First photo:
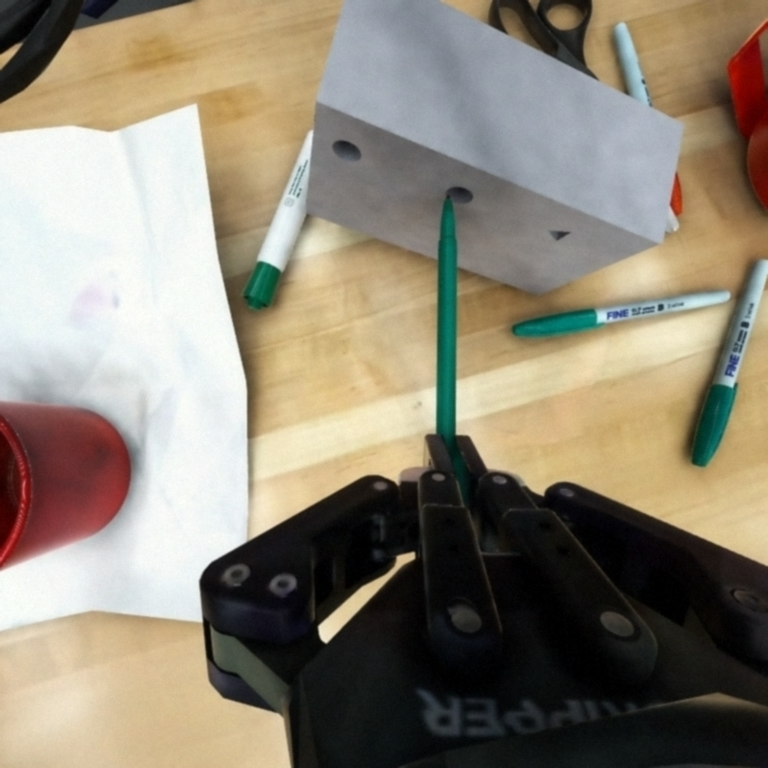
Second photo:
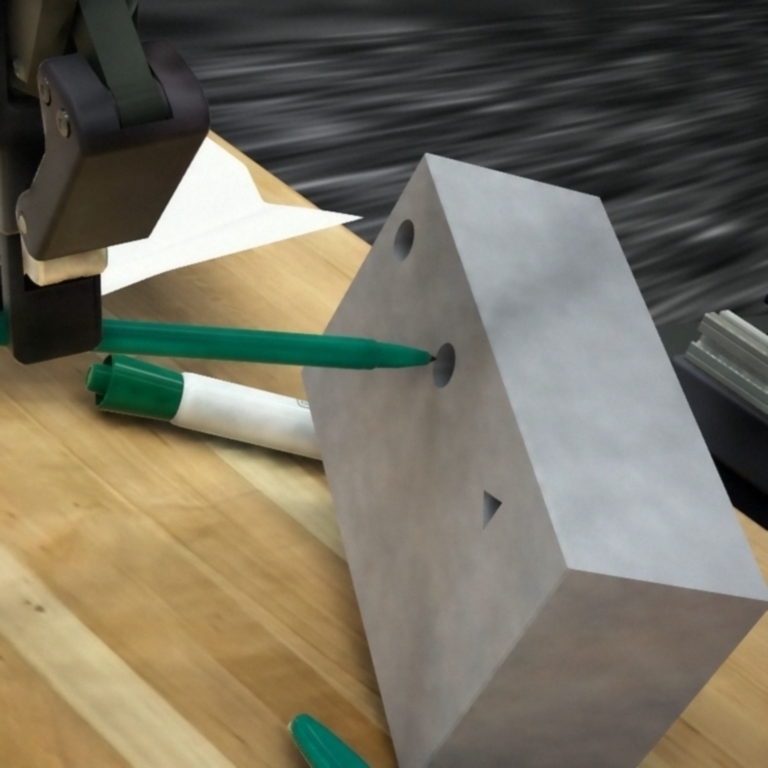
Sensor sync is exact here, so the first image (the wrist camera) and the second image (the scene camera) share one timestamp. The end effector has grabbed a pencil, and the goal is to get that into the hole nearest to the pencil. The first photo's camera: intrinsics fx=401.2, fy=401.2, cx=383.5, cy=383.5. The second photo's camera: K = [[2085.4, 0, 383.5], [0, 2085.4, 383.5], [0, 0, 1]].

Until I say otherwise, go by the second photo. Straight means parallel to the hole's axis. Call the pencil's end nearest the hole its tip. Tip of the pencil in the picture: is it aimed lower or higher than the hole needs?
higher
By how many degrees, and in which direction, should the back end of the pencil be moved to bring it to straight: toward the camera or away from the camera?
11°, away from the camera
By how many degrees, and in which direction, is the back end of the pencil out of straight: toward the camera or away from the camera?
11°, toward the camera
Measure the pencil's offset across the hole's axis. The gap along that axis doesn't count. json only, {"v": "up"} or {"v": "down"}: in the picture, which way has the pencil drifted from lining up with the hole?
{"v": "up"}
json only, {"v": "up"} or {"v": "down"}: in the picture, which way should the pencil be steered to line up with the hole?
{"v": "down"}
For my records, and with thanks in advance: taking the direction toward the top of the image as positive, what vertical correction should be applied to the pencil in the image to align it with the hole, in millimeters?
-1 mm
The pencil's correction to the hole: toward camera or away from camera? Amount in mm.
Toward camera, 5 mm.
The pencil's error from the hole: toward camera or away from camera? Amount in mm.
Away from camera, 5 mm.
